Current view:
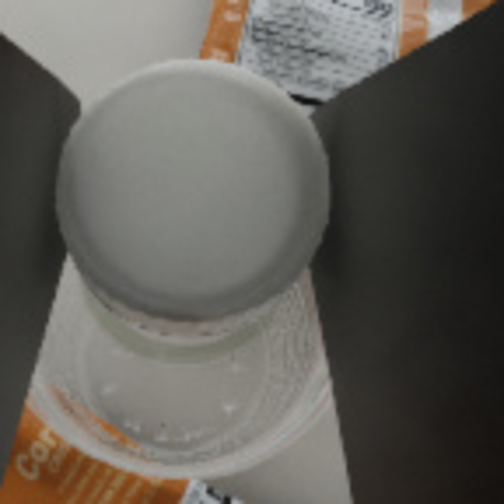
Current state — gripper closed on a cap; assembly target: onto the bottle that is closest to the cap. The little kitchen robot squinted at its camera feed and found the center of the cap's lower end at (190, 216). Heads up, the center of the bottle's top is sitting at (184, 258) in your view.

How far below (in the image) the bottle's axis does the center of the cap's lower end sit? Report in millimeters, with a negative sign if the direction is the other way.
-0.6

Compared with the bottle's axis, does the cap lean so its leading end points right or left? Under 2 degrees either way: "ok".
ok

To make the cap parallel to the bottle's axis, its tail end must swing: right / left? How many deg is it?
Right, 0.6 degrees

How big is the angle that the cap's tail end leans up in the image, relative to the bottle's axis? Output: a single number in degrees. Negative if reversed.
-1.6
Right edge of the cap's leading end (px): (314, 213)
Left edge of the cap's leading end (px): (66, 215)
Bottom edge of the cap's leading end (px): (192, 339)
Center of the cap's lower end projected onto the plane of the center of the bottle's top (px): (185, 254)
